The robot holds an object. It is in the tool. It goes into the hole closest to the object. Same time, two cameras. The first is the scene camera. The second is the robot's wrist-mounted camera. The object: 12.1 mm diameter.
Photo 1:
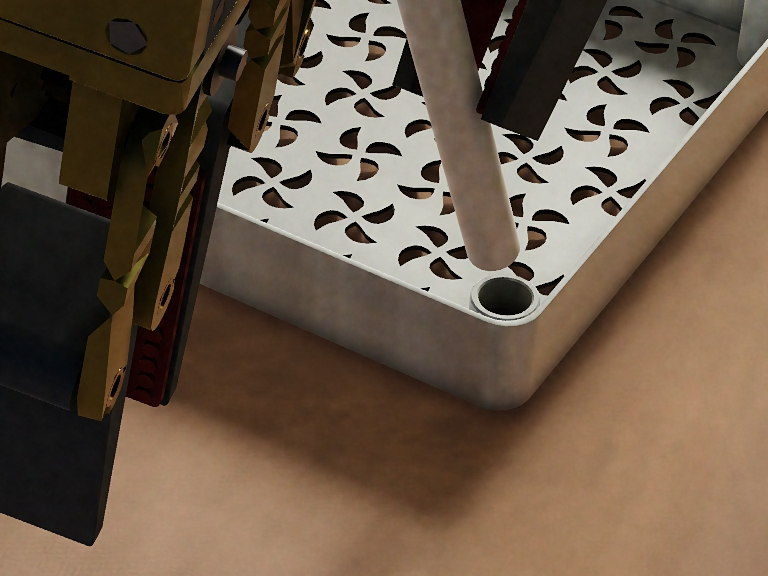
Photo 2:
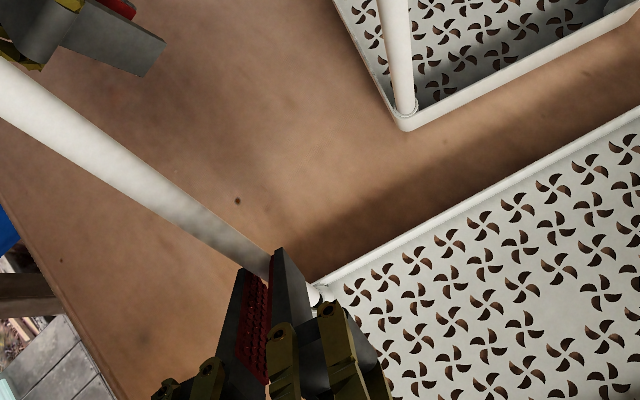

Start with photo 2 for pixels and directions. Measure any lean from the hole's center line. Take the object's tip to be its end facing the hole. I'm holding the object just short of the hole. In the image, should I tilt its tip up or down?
Up

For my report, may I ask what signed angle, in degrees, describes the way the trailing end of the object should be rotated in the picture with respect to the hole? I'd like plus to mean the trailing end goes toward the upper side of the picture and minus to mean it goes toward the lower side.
-21°

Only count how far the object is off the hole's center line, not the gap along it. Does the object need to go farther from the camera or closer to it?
Farther from the camera, by 3.0 mm.

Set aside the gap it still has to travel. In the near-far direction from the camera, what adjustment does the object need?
Move it farther from the camera.

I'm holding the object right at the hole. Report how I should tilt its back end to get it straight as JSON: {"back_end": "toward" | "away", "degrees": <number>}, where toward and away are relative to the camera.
{"back_end": "toward", "degrees": 3}

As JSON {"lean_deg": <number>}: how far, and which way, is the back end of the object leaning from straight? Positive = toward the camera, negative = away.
{"lean_deg": -3}

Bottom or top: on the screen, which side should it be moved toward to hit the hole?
bottom
